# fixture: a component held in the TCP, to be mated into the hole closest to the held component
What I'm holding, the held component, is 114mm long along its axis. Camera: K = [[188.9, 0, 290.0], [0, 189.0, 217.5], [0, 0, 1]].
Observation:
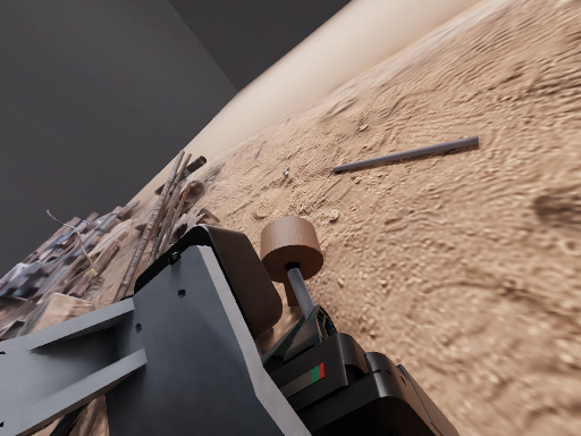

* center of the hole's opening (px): (292, 266)
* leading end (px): (293, 271)
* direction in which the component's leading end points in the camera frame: [-0.35, -0.64, 0.69]
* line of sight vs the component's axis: 61 degrees
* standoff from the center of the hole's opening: 6.3 mm
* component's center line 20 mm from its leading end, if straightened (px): (295, 291)
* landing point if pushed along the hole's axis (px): (292, 266)
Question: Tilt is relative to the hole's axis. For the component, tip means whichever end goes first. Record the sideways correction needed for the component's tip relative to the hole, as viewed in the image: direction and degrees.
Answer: Right, 14°
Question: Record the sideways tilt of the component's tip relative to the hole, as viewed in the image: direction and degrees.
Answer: Left, 14°
